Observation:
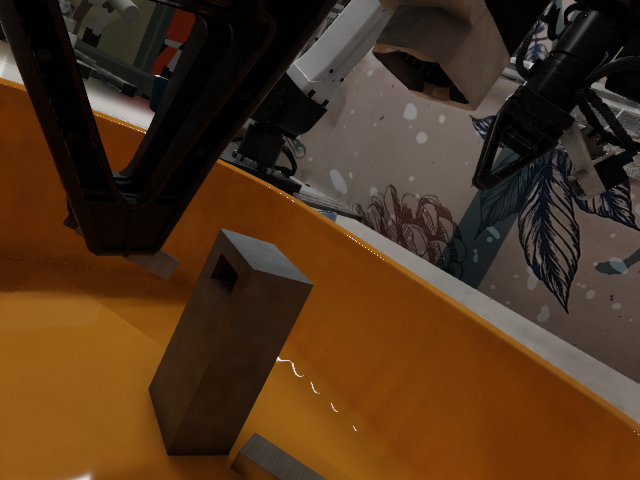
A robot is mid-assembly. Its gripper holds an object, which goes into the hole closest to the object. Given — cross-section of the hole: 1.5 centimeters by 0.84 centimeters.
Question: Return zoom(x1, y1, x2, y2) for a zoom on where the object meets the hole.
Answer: zoom(140, 220, 290, 370)
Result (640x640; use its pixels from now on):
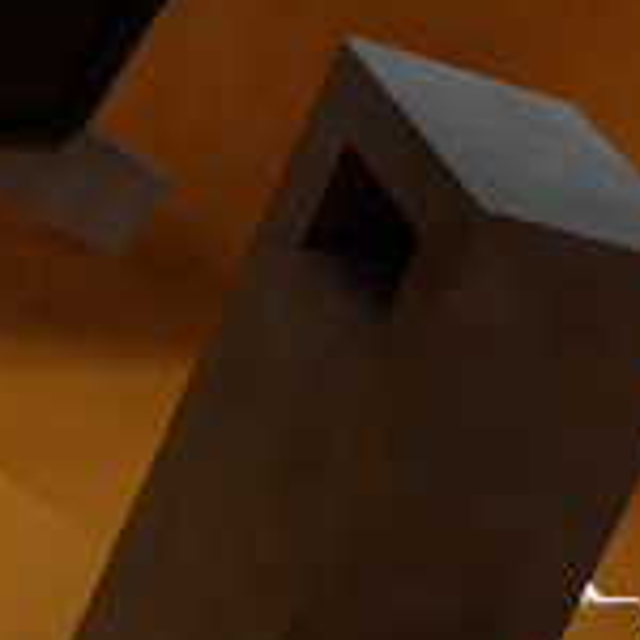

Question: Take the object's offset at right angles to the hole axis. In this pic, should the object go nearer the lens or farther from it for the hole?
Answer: Nearer

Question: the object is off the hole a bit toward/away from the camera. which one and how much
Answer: away, 9.0 mm

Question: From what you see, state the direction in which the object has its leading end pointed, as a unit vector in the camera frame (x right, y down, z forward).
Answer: [0.61, 0.47, 0.64]

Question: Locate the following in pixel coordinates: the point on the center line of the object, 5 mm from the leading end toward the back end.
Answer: (40, 157)

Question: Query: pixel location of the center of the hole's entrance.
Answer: (357, 242)

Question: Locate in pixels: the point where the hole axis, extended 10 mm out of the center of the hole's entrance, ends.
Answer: (216, 208)

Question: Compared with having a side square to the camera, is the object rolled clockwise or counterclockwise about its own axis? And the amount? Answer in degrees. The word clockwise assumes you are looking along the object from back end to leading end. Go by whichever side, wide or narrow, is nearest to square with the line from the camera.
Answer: 1 deg clockwise

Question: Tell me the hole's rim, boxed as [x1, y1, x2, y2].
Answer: [299, 139, 422, 354]

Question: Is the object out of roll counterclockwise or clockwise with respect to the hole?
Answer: counterclockwise

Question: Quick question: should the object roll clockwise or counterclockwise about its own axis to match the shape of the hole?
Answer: clockwise

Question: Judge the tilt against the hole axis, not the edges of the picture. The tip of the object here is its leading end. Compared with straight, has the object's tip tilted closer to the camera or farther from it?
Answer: Farther from the camera.

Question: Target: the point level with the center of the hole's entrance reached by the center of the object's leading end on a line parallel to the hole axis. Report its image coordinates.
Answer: (298, 238)

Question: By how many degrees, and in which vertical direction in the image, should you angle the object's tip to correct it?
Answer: 13° up

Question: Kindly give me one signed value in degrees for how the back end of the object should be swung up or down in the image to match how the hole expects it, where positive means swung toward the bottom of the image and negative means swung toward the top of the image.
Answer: +13°
